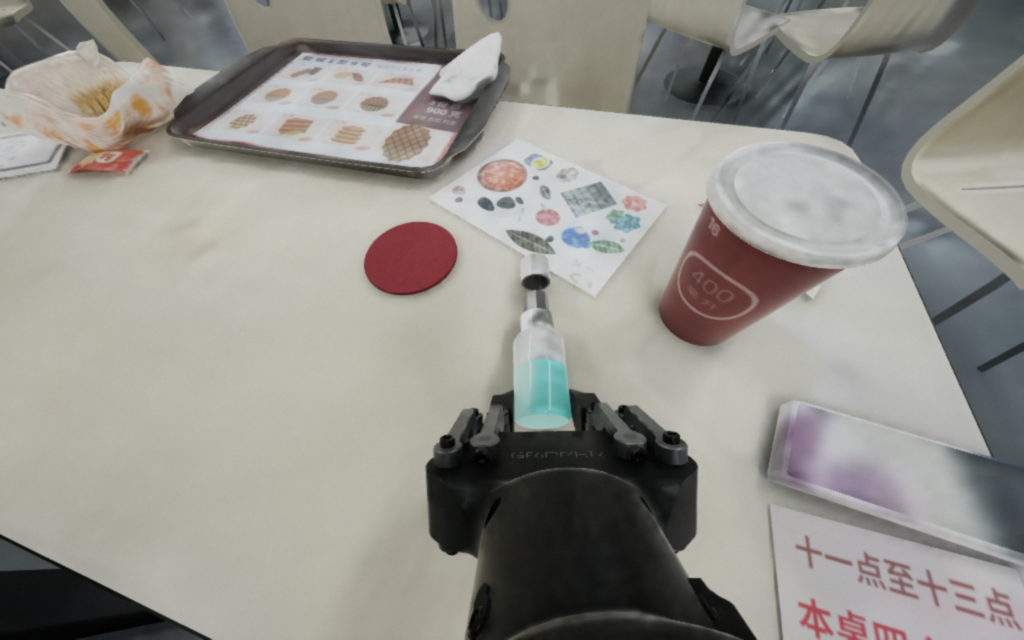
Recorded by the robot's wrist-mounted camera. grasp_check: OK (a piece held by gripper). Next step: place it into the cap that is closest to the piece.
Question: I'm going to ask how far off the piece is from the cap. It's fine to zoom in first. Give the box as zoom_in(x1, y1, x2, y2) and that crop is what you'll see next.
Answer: zoom_in(460, 260, 600, 400)
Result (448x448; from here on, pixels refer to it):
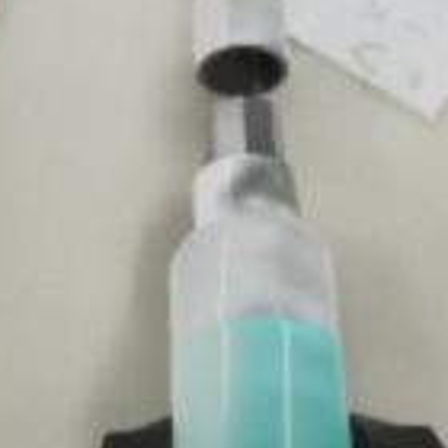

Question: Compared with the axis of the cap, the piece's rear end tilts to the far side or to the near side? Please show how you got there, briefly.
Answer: If it were straight, the piece would be seen about 57° from end-on
It's seen about 52° from end-on
Its rear end leans 57 - 52 = 5° to the near side, so its leading end points to the far side
So: near side

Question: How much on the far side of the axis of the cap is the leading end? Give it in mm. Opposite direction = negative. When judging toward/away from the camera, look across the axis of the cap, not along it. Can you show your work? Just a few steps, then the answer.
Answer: Leading end at (241, 119), cap at (242, 72)
Gap along the axis ≈ 19.4 mm
Pushed straight in, it lands at (238, 57)
Its miss has a component of 15.1 px to the near side
Scale that way ≈ 2.26 px/mm
Offset = 15.1 / 2.26 = 6.7 mm
So: -6.7

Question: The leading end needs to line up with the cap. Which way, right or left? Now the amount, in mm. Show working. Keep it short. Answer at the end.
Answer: Leading end at (241, 119), cap at (242, 72)
Gap along the axis ≈ 19.4 mm
Pushed straight in, it lands at (238, 57)
Its miss has a component of 3.0 px left
Scale that way ≈ 3.8 px/mm
Offset = 3.0 / 3.8 = 0.8 mm
So: 0.8 mm right
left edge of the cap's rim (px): (202, 75)
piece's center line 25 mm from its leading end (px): (246, 202)
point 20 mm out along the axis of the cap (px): (245, 135)
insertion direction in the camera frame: [-0.01, -0.87, 0.49]
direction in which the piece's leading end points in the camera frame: [-0.01, -0.83, 0.56]
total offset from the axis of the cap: 6.7 mm
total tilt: 5°
